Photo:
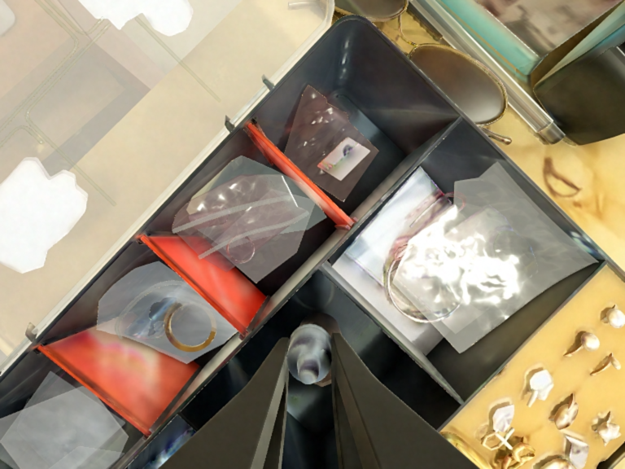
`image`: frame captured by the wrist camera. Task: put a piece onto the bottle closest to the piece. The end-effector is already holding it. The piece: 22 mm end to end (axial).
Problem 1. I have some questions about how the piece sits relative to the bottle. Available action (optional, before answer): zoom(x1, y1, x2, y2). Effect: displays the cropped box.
zoom(260, 270, 390, 400)
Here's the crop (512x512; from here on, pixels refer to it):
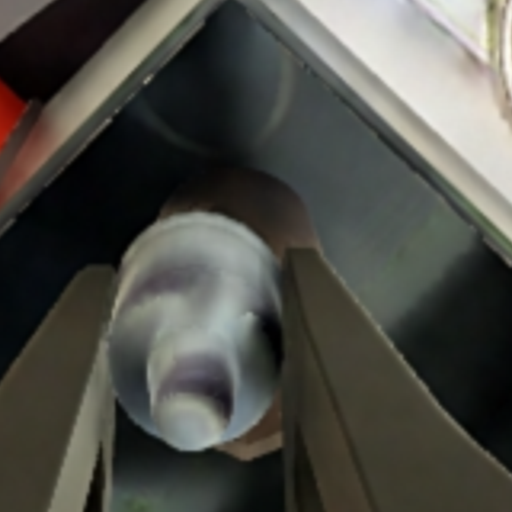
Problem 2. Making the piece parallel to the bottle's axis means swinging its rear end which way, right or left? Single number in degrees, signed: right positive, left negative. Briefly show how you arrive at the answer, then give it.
Leading end at (201, 296)
20 mm back along its center line: (194, 405)
If it were straight, that would be at (199, 405)
The difference has a component of 5.2 px left
At about 12.67 px/mm, that's 5.2 / 12.67 = 0.4 mm
Its rear end leans asin(0.4 / 20) = 1° that way, so its leading end points right
Answer: 1
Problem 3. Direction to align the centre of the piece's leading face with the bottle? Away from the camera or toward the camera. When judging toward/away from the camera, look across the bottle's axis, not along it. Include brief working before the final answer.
Leading end at (201, 296), bottle at (246, 395)
Gap along the axis ≈ 0.9 mm
Pushed straight on, it lands at (201, 292)
Its miss has a component of 104.0 px toward the camera
Scale that way ≈ 10.12 px/mm
Offset = 104.0 / 10.12 = 10.3 mm
Answer: Away
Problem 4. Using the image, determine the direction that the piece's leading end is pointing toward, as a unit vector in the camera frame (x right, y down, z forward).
[0.02, -0.04, 1.00]
